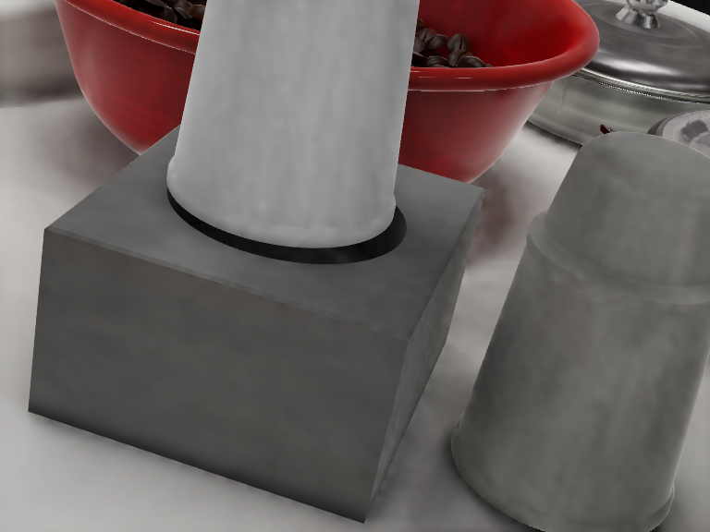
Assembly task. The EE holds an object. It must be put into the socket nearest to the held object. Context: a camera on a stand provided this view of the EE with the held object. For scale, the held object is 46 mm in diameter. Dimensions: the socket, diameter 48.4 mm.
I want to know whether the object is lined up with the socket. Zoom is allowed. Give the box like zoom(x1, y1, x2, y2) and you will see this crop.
zoom(70, 0, 500, 430)
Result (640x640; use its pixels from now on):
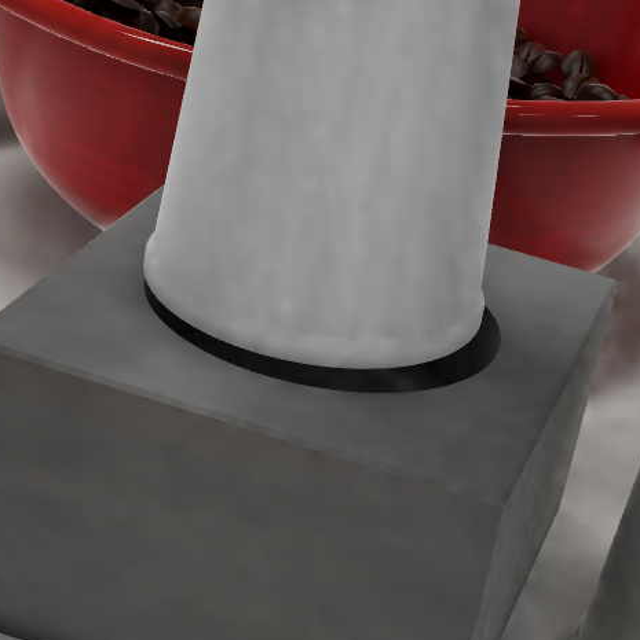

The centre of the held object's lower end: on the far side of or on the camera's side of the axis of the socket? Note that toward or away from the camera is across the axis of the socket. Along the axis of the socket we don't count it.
Far side

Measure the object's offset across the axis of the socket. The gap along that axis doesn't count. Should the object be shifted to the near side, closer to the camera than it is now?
Yes
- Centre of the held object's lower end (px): [313, 290]
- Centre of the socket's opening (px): [324, 305]
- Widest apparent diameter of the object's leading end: 342 px
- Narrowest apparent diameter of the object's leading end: 141 px
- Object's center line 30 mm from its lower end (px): [350, 79]
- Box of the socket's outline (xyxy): [144, 230, 500, 392]
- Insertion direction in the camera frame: [-0.19, 0.87, 0.45]
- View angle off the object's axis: 66°
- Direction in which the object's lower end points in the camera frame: [-0.18, 0.87, 0.45]
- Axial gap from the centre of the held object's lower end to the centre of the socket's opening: 0.9 mm
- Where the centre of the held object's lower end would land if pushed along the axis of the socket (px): [312, 296]
